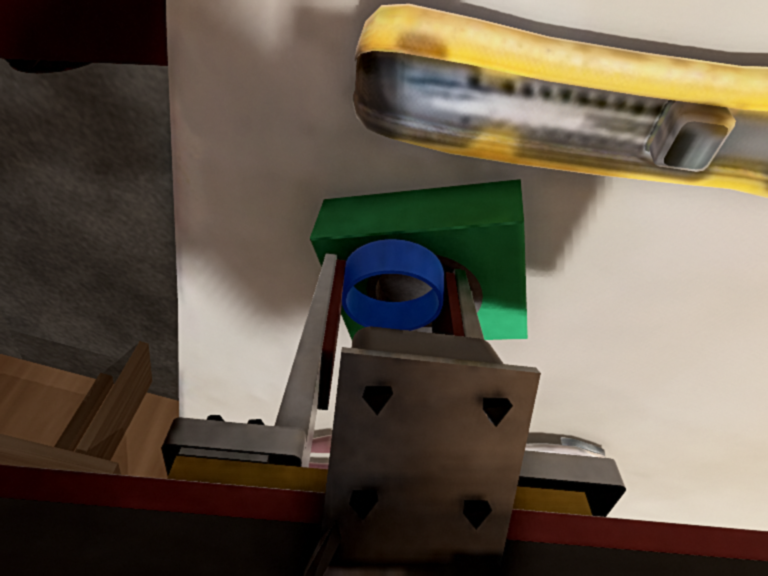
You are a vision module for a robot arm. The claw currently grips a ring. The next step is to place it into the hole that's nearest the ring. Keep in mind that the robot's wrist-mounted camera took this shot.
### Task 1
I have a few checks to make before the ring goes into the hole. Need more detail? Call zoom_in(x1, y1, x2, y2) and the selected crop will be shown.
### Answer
zoom_in(260, 110, 530, 380)
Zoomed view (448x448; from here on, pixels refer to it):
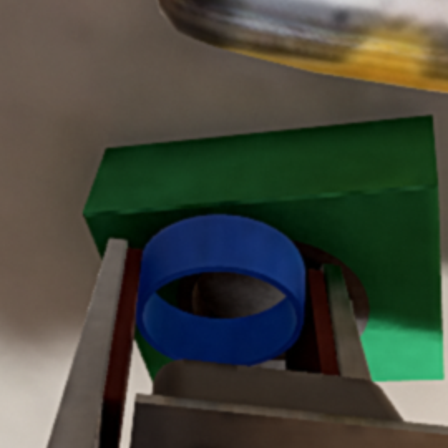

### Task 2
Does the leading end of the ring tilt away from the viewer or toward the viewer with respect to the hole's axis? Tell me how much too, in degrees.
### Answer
4.0° toward

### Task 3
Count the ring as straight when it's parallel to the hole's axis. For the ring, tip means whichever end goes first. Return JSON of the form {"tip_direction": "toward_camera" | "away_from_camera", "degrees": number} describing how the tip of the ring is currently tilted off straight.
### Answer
{"tip_direction": "toward_camera", "degrees": 4.0}

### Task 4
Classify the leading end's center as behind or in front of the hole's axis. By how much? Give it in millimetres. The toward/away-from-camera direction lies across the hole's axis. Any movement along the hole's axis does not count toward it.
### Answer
17 mm in front

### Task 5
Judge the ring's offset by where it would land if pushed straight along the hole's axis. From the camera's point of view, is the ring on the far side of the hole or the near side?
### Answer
The near side

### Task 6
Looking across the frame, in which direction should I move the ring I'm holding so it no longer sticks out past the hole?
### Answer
To the right.

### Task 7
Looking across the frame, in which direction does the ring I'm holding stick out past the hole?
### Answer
To the left.

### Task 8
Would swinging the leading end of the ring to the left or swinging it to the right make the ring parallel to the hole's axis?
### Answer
Right

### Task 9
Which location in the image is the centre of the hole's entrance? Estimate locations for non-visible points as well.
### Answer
(271, 309)

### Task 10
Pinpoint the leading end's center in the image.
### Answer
(221, 272)

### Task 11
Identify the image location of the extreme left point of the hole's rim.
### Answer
(191, 297)

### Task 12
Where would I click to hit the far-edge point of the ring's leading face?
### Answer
(215, 323)

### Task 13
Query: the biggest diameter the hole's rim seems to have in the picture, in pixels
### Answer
162

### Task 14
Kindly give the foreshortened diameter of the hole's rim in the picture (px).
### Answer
109

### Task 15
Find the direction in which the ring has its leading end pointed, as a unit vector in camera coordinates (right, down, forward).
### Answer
[0.04, -0.77, 0.63]

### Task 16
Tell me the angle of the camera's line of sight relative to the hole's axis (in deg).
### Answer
47.2

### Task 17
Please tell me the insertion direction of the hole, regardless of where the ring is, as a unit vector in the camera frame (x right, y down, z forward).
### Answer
[0.14, -0.72, 0.68]

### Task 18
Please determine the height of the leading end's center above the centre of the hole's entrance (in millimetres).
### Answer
8

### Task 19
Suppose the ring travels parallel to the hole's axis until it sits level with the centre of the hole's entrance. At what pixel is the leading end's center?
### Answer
(226, 244)

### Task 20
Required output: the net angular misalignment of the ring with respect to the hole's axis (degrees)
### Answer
7.2

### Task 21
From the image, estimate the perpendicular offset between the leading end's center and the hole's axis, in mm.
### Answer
21
